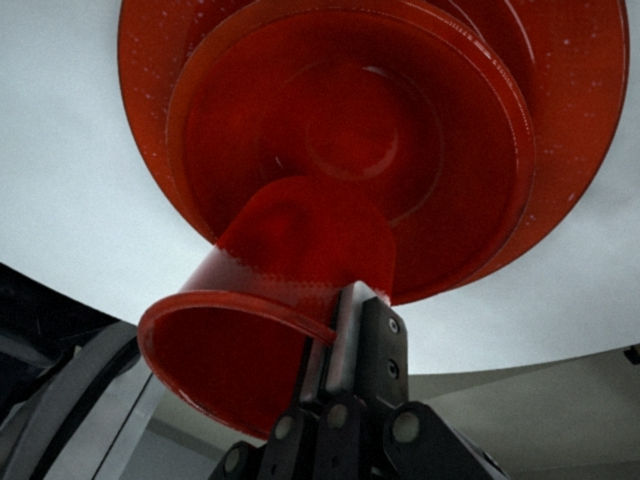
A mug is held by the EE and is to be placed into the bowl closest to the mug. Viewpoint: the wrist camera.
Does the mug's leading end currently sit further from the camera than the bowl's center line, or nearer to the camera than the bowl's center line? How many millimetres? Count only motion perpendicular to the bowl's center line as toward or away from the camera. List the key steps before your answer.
Leading end at (317, 242), bowl at (333, 196)
Gap along the axis ≈ 5.1 mm
Pushed straight in, it lands at (319, 235)
Its miss has a component of 42.2 px further from the camera
Scale that way ≈ 1.56 px/mm
Offset = 42.2 / 1.56 = 27.1 mm
Answer: 27.1 mm further
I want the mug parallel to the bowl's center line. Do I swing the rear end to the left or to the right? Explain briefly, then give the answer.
Leading end at (317, 242)
50 mm back along its center line: (286, 318)
If it were straight, that would be at (293, 323)
The difference has a component of 8.5 px to the left
At about 2.43 px/mm, that's 8.5 / 2.43 = 3.5 mm
Its rear end leans asin(3.5 / 50) = 4° that way, so its leading end points to the right
Answer: Right
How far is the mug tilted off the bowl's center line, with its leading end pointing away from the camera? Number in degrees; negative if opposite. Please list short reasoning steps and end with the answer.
If it were straight, the mug would be seen about 44° from end-on
It's seen about 43° from end-on
Its rear end leans 44 - 43 = 1° nearer to the camera, so its leading end points further from the camera
Answer: 1
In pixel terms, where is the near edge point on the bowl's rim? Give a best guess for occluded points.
(386, 15)
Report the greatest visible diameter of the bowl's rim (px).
335
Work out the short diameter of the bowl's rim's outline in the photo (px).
283
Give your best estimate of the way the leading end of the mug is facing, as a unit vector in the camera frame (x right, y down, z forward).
[0.25, -0.62, 0.74]
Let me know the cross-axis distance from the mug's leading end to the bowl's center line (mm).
27.1
